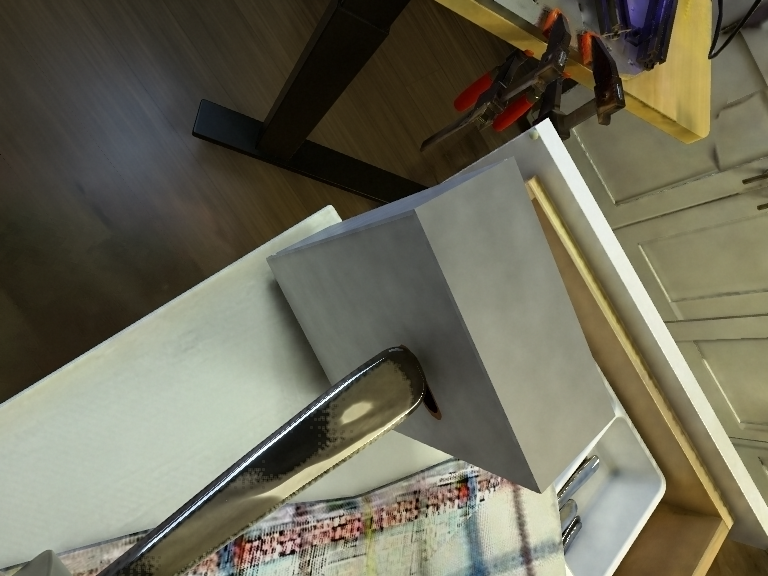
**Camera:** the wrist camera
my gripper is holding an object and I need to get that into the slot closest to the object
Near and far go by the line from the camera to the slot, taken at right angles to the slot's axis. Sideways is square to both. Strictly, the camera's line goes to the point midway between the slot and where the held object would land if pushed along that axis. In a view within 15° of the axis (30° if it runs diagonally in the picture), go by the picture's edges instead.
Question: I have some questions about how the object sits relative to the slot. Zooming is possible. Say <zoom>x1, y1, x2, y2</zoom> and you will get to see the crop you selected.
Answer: <zoom>200, 240, 510, 550</zoom>
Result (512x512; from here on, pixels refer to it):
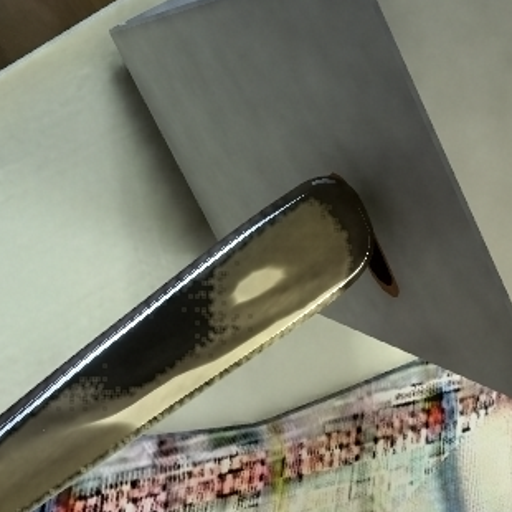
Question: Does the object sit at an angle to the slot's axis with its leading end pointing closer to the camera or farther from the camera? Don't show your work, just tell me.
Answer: Farther
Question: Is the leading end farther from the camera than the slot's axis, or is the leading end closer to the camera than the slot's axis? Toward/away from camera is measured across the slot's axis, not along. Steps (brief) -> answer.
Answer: Leading end at (363, 208), slot at (363, 235)
Gap along the axis ≈ 1.1 mm
Pushed straight in, it lands at (367, 204)
Its miss has a component of 22.2 px closer to the camera
Scale that way ≈ 2.42 px/mm
Offset = 22.2 / 2.42 = 9.2 mm
Answer: Closer
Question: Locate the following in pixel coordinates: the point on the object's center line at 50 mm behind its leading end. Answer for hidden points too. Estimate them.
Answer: (101, 400)
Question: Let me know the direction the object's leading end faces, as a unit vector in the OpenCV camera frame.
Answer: [0.75, -0.45, 0.49]
